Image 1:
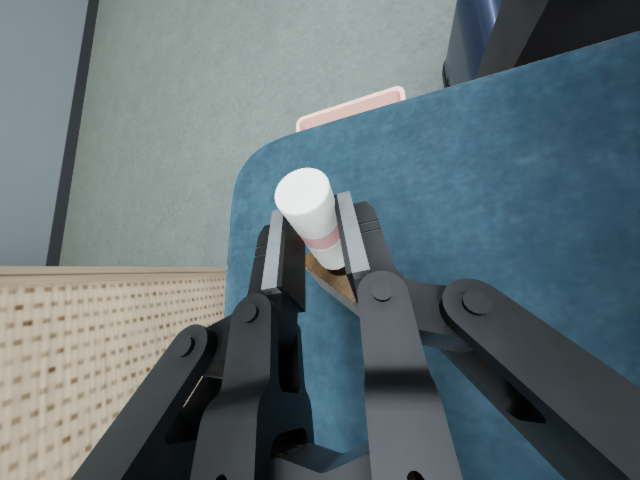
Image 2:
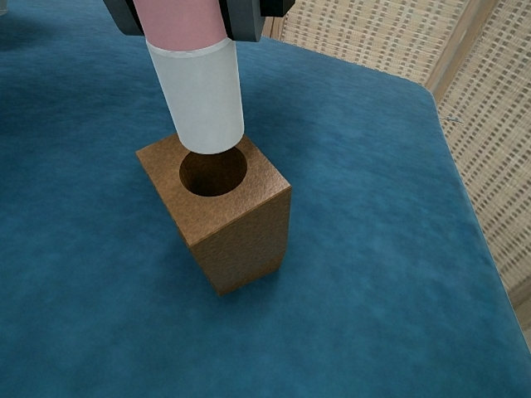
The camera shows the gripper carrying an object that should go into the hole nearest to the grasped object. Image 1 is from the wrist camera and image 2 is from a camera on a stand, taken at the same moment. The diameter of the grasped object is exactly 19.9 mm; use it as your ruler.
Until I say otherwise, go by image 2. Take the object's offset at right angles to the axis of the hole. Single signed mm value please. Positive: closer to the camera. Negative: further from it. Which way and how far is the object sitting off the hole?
-2.2
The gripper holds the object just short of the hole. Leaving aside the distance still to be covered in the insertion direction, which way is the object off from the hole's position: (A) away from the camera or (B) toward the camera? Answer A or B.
A
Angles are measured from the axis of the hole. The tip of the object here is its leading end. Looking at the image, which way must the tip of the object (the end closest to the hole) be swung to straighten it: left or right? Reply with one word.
right
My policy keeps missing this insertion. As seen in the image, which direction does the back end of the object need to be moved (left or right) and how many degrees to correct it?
Left, 2 degrees
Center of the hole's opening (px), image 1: (340, 258)
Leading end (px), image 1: (334, 254)
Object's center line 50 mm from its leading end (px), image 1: (309, 205)
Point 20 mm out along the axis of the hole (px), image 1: (333, 243)
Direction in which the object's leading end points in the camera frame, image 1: [0.25, 0.42, 0.87]
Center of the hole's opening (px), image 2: (213, 168)
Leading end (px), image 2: (212, 132)
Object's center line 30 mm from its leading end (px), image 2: (189, 29)
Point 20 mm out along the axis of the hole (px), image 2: (200, 124)
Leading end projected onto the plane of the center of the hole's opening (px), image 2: (219, 161)
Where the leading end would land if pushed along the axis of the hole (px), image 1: (338, 263)
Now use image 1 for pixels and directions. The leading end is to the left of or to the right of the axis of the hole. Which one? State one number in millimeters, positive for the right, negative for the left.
-2.2
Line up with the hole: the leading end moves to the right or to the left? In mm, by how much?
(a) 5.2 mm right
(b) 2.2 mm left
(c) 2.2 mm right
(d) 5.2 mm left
c
